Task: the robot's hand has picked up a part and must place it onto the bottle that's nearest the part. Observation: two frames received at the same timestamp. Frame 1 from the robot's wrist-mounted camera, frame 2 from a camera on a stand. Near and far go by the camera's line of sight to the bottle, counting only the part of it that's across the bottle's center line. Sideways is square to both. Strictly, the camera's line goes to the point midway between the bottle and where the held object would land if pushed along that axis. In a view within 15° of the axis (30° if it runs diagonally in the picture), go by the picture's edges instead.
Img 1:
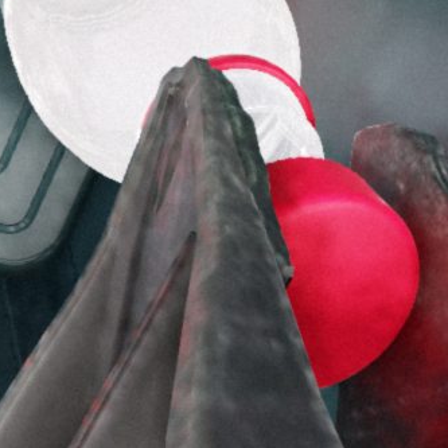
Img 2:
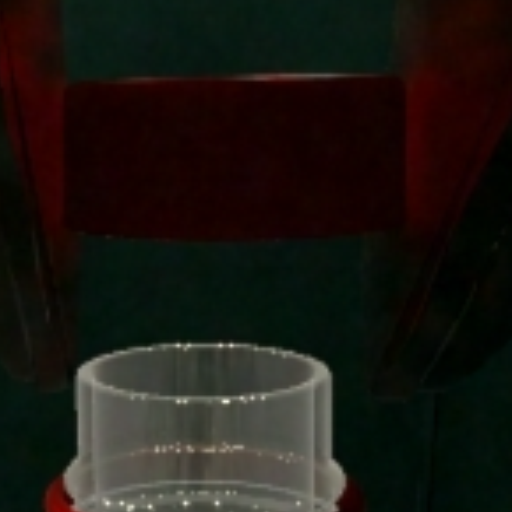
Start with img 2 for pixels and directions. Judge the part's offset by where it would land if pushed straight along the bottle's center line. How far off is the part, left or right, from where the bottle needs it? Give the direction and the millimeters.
3.0 mm right
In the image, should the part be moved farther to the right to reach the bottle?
No
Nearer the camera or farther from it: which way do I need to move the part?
Farther from it.
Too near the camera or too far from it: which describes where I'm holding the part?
Too near the camera.
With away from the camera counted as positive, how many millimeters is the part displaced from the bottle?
-5.4 mm
